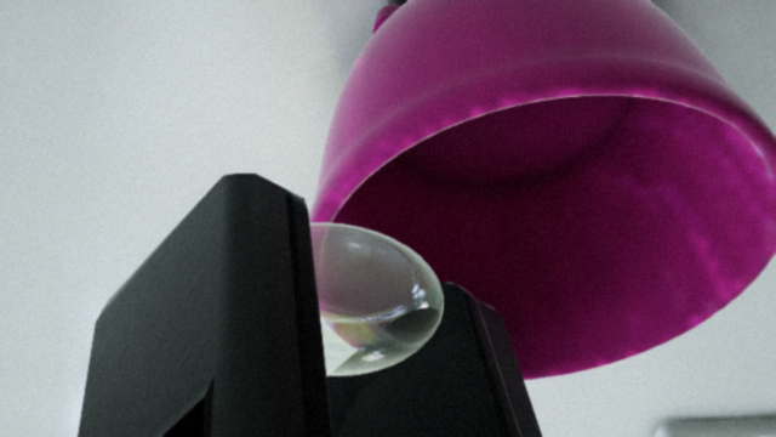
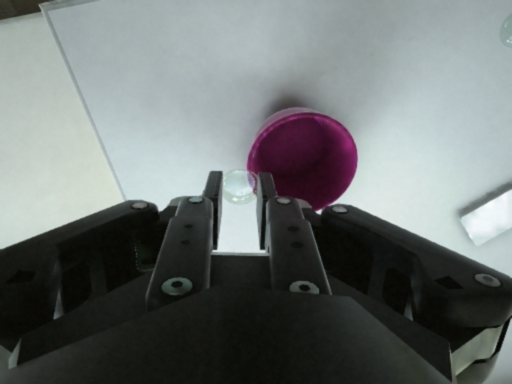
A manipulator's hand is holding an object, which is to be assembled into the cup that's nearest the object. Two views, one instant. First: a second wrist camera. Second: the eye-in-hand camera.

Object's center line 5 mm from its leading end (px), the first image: [326, 325]
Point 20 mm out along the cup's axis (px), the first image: [582, 418]
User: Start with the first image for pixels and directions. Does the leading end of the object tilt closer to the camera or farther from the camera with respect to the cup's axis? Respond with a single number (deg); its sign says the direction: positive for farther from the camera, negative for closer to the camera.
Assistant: -1
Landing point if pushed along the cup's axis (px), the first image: [326, 147]
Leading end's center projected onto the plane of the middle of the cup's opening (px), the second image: [238, 169]
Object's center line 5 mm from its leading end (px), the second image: [239, 189]
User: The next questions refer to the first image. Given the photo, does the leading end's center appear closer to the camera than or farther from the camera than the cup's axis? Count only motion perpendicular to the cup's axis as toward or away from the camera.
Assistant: Closer
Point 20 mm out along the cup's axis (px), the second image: [311, 186]
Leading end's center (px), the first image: [331, 275]
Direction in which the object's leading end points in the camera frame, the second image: [-0.03, -0.58, 0.81]
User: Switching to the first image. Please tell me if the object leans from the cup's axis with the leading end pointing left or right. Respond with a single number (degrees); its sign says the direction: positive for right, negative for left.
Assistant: 7
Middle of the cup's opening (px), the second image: [302, 168]
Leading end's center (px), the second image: [239, 183]
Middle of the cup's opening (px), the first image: [545, 265]
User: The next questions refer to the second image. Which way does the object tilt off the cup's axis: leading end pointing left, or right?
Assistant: Right
